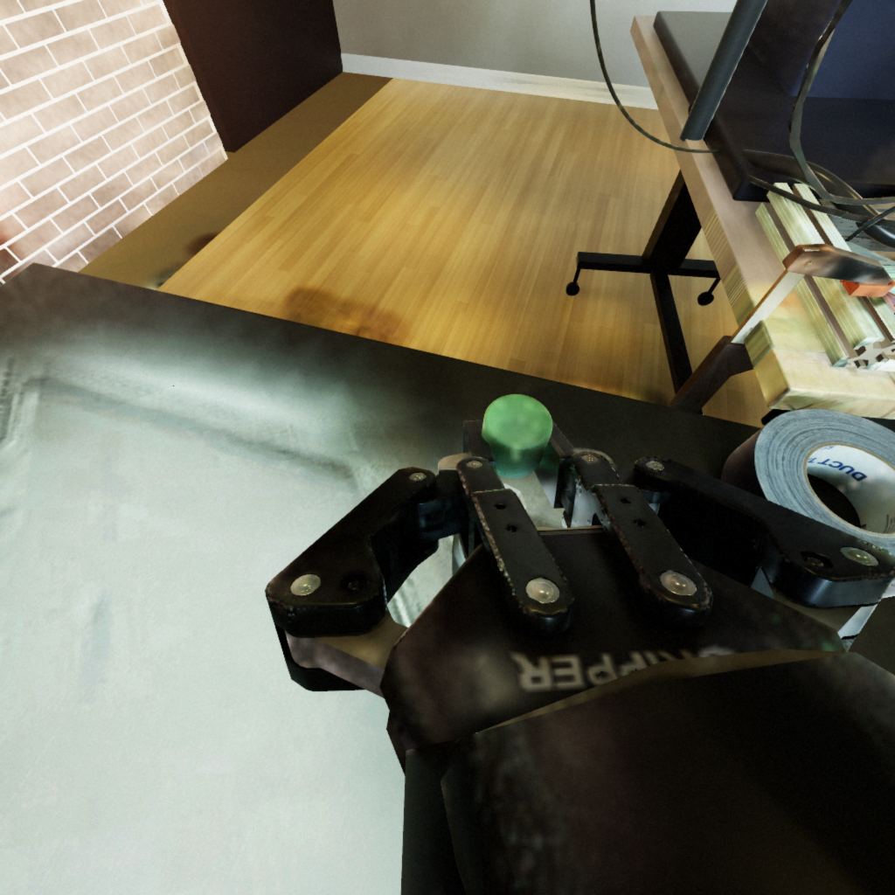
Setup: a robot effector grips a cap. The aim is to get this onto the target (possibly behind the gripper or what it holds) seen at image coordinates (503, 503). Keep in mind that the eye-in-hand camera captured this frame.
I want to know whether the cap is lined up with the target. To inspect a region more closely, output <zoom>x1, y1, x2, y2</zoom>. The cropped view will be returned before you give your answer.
<zoom>420, 380, 590, 550</zoom>
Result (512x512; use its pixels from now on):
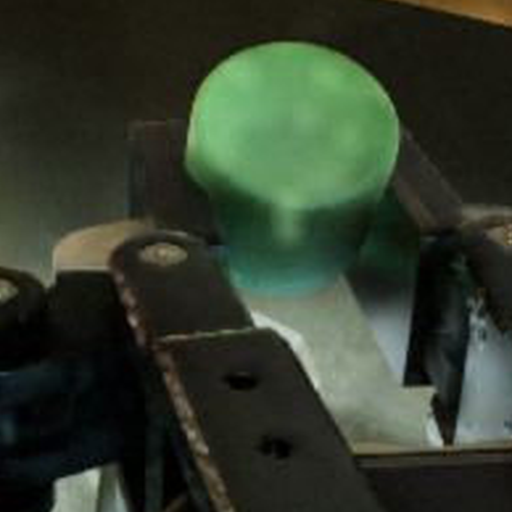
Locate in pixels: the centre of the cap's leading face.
(271, 216)
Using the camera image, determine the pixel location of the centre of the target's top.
(251, 373)
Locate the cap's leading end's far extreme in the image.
(291, 144)
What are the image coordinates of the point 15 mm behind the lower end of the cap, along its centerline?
(287, 154)
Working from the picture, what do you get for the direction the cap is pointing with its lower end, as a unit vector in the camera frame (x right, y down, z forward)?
[0.00, 0.52, 0.85]
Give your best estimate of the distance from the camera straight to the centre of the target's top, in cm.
18.5 cm
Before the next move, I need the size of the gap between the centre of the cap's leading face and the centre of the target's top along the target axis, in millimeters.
30.1
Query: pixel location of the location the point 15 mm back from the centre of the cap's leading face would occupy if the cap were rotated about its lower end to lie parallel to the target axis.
(286, 155)
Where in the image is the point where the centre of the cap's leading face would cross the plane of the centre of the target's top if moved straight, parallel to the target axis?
(246, 312)
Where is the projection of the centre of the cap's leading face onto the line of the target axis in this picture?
(278, 283)
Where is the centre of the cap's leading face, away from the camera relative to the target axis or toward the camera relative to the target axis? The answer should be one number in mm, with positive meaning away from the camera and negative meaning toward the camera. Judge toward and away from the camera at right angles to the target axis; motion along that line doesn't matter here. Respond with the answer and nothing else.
9.8
